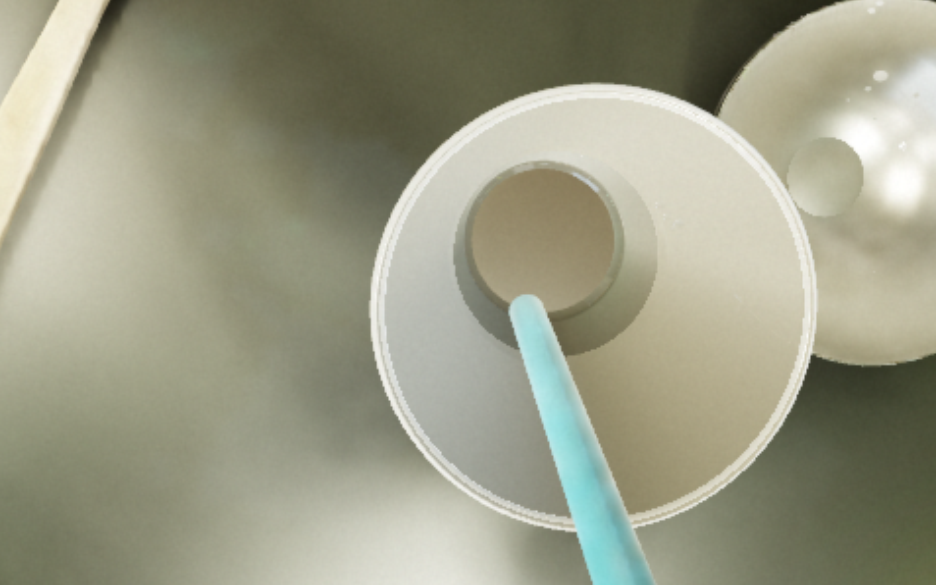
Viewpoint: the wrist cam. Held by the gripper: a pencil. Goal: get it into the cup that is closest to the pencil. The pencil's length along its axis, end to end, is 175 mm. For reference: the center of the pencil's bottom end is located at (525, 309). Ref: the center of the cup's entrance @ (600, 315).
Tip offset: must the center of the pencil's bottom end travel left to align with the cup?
no
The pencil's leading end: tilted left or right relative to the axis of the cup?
left
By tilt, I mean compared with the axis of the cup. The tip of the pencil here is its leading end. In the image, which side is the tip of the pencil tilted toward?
Left
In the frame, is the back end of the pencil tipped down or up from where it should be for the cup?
down
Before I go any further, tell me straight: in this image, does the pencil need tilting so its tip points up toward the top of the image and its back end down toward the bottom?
No
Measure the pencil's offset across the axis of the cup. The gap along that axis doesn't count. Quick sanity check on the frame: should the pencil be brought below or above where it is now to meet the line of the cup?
Below
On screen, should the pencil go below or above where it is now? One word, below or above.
below
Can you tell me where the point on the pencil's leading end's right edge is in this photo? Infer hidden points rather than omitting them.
(543, 308)
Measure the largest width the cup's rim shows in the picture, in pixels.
431 px
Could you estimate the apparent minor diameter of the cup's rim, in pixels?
418 px
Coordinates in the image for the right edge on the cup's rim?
(809, 310)
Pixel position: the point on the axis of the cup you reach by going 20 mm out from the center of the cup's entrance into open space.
(613, 332)
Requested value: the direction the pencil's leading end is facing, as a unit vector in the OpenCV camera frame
[-0.21, -0.32, 0.92]
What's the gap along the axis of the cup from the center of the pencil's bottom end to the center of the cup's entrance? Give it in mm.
Hard to tell from nearly end-on: roughly 0 to 8 mm. A side view would help.
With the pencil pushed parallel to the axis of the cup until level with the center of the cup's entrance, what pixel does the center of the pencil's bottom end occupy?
(525, 307)
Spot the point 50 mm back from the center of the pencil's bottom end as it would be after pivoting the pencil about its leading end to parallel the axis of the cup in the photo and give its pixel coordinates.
(542, 357)
